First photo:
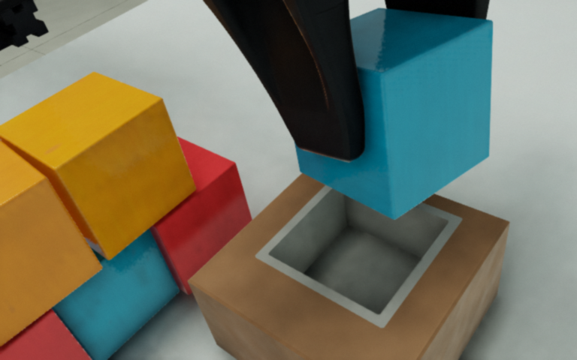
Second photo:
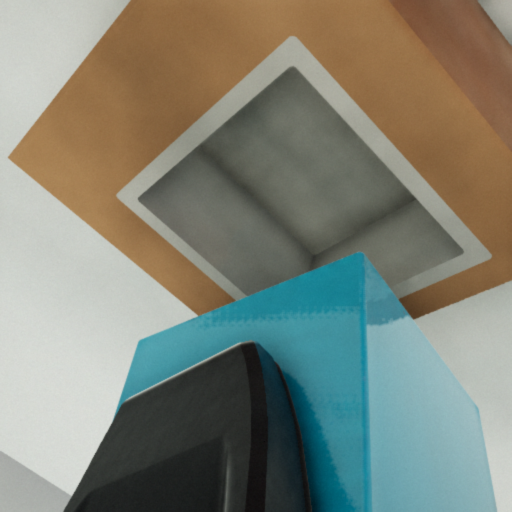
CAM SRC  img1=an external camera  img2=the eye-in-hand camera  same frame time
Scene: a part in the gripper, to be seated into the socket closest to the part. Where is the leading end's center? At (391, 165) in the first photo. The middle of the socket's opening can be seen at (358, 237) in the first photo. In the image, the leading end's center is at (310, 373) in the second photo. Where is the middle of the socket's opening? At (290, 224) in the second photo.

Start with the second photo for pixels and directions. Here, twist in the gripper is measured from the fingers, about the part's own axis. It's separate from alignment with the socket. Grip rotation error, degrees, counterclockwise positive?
-2°
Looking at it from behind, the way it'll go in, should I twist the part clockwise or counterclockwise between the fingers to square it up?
counterclockwise
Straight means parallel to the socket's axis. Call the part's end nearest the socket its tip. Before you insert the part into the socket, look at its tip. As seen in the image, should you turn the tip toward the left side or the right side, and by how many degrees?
The right side, 10 degrees
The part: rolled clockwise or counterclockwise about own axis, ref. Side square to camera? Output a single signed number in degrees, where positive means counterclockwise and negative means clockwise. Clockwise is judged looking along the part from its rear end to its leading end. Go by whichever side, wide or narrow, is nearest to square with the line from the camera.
33
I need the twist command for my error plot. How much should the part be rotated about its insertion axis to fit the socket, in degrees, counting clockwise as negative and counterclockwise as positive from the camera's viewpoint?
12°
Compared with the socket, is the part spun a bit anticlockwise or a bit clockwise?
clockwise
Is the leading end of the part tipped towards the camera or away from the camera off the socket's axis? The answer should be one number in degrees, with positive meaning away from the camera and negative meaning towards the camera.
2
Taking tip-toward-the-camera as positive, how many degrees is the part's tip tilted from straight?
-2 degrees
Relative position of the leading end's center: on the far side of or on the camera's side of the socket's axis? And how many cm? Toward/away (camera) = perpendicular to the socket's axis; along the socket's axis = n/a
Far side, 1.1 cm
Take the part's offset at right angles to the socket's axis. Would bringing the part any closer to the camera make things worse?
No
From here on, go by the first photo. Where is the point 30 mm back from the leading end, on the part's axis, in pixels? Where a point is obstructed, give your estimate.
(383, 69)
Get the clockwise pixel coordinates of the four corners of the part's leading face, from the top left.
(299, 172), (388, 123), (490, 157), (394, 221)
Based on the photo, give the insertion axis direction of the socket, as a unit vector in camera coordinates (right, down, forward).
[0.16, 0.74, 0.65]
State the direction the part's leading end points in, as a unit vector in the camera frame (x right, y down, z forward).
[0.17, 0.84, 0.51]
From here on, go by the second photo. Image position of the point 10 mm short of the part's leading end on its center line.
(307, 429)
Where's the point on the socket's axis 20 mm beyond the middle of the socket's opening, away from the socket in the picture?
(258, 309)
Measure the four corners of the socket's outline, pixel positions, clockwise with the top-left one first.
(136, 199), (292, 63), (466, 252), (289, 333)
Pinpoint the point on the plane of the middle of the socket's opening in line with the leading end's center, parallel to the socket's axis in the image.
(333, 286)
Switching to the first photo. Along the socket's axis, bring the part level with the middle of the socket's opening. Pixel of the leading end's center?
(393, 211)
